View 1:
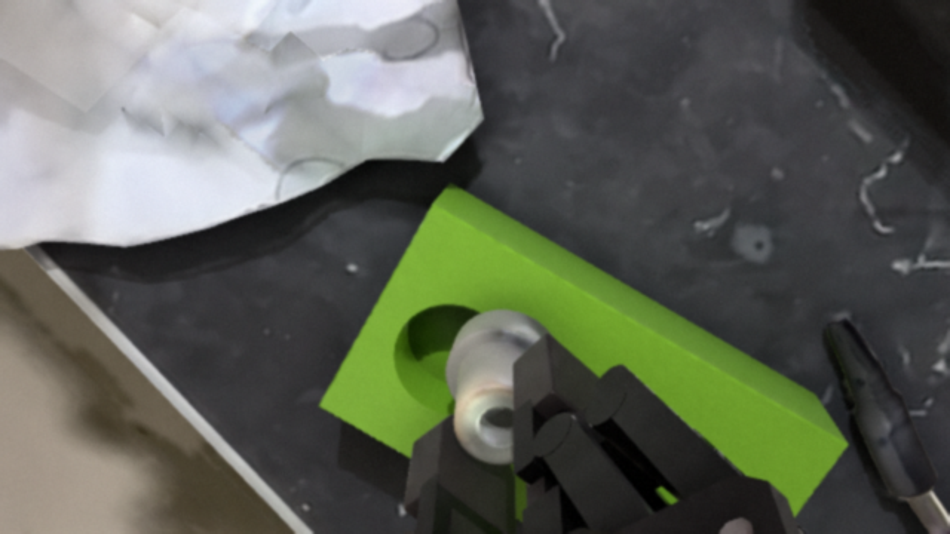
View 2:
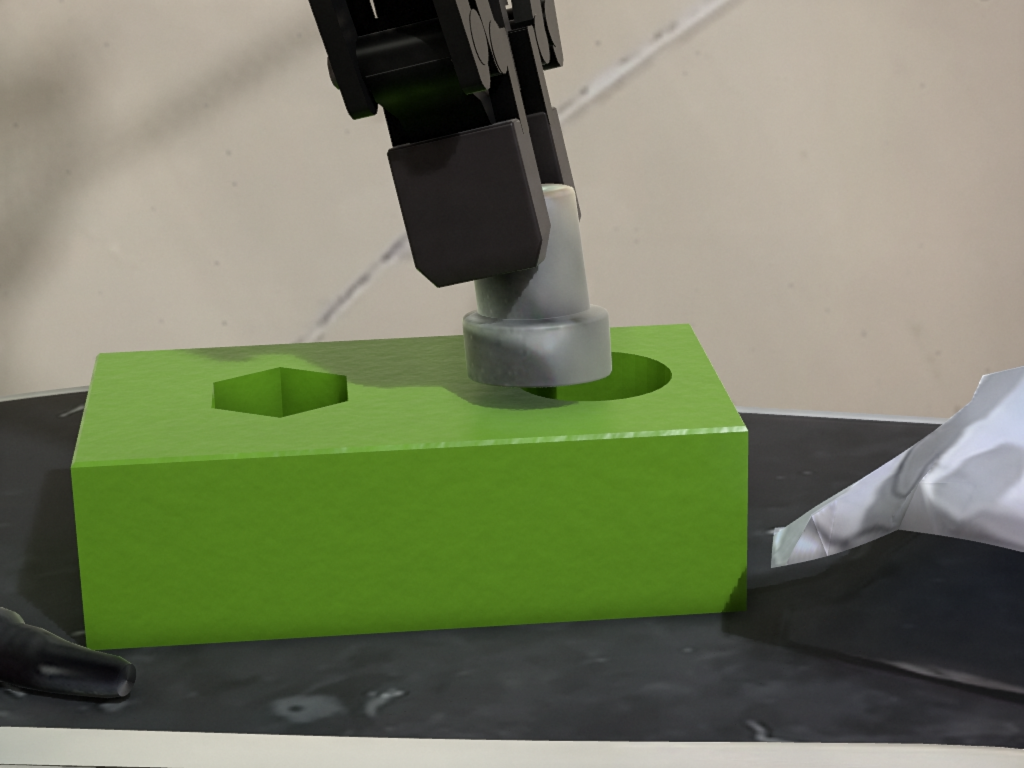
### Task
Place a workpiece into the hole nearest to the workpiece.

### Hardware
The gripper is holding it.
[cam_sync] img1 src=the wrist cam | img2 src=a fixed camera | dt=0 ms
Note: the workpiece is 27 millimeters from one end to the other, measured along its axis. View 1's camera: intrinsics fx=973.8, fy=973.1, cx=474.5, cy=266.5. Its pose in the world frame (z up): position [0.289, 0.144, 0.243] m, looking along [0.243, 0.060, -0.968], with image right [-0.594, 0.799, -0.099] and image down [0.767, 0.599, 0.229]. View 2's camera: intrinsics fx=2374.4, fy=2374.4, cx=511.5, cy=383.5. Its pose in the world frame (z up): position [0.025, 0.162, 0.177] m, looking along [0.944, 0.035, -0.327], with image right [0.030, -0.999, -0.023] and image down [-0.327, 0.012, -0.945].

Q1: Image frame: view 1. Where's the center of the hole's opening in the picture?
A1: (452, 360)

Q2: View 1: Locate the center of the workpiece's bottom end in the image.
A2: (506, 357)

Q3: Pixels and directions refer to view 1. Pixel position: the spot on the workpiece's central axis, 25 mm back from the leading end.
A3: (485, 423)

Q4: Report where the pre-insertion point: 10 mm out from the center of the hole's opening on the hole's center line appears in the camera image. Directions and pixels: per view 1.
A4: (445, 378)

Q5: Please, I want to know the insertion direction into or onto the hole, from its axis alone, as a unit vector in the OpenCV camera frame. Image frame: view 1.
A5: [0.10, -0.23, 0.97]

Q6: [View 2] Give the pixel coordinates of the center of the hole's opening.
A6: (592, 375)

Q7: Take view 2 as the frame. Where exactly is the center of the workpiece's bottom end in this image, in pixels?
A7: (539, 375)

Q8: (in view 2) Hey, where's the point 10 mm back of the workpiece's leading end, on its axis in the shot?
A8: (537, 305)

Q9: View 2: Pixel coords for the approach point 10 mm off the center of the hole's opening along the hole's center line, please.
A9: (591, 309)

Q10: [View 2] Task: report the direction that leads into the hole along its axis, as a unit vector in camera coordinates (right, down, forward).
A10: [0.02, 0.94, 0.33]

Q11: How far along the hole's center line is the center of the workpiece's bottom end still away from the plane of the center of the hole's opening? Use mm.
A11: 2.8 mm

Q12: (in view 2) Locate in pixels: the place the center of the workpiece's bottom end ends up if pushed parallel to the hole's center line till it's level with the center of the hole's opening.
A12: (539, 394)

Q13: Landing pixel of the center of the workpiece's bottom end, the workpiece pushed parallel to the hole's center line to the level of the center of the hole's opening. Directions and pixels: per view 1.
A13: (507, 353)

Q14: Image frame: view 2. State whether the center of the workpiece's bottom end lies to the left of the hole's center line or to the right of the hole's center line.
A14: Left

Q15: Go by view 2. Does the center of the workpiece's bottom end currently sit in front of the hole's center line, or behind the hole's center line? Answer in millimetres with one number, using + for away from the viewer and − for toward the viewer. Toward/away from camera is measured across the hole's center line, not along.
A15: -7.8

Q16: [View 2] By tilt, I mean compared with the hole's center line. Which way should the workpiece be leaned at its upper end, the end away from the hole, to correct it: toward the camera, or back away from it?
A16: Toward the camera
